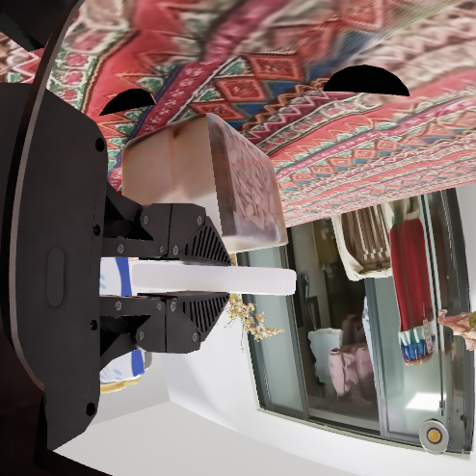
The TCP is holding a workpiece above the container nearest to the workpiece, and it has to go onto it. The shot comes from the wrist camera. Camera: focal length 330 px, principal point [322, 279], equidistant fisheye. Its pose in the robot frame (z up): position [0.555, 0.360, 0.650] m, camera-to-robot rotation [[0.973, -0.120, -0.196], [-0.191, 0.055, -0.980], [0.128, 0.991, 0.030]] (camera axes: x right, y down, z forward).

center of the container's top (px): [217, 248]
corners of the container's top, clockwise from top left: [122, 256], [227, 233], [290, 244], [211, 257]
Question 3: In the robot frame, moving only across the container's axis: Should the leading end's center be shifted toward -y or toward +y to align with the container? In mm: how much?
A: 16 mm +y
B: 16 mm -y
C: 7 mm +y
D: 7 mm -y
B
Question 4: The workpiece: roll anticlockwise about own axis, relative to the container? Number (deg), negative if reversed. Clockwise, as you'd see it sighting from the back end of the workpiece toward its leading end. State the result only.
-17
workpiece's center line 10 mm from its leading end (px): [219, 281]
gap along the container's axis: 21 mm
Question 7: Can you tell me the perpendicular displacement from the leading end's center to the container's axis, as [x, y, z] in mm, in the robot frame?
[-8.5, -15.8, 0.0]
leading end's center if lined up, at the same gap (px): [219, 270]
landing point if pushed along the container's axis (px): [216, 246]
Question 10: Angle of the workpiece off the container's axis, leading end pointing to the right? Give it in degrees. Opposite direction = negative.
10
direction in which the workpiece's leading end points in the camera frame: [0.03, -1.00, 0.03]
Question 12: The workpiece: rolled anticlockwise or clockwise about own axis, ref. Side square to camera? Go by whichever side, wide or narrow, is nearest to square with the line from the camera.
anticlockwise
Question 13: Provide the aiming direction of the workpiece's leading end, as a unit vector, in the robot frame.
[0.14, -0.09, -0.99]
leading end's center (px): [219, 269]
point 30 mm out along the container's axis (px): [221, 280]
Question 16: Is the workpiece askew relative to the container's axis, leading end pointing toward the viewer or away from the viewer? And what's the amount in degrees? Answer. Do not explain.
0°
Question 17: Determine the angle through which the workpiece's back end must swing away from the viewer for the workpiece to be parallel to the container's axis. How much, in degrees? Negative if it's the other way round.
0
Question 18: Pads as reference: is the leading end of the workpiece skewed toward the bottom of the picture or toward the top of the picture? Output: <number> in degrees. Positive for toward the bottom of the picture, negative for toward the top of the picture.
-89
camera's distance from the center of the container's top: 31.7 cm
